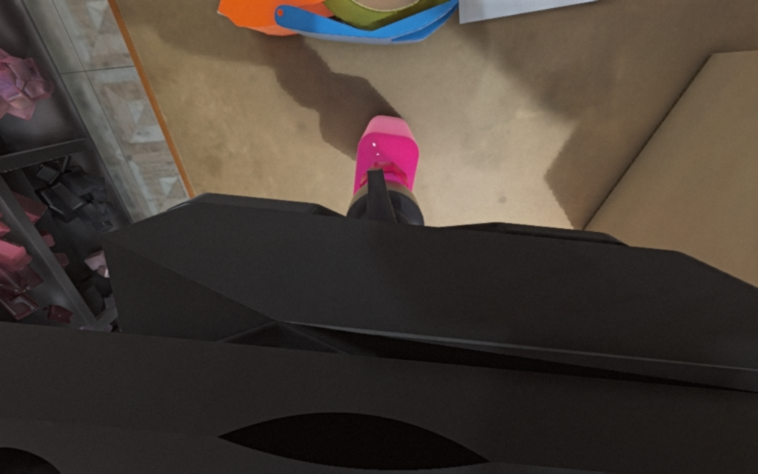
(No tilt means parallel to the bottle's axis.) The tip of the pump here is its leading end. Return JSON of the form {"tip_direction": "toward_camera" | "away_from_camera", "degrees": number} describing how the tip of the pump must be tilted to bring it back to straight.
{"tip_direction": "toward_camera", "degrees": 6}
